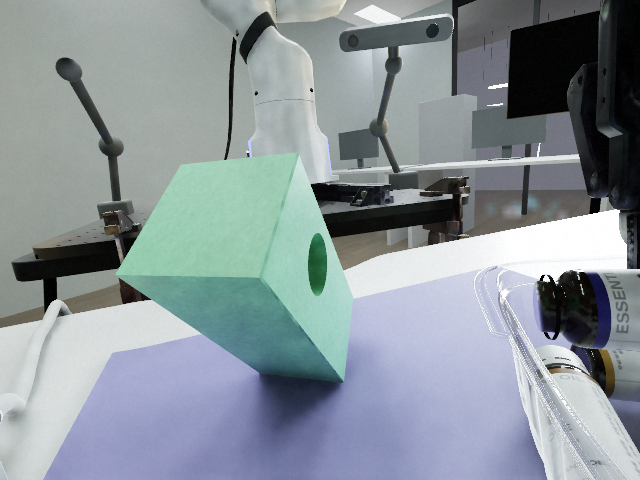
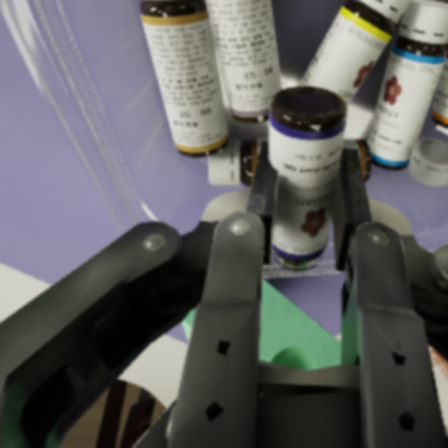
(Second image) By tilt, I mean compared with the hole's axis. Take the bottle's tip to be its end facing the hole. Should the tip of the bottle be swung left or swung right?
It should be swung right.
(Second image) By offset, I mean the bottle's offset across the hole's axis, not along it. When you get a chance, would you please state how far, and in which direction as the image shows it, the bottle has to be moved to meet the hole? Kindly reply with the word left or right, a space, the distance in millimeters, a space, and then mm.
left 4.2 mm
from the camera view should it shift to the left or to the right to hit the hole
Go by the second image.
to the left
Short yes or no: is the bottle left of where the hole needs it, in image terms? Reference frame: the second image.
No
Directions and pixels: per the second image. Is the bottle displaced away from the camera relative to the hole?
Yes
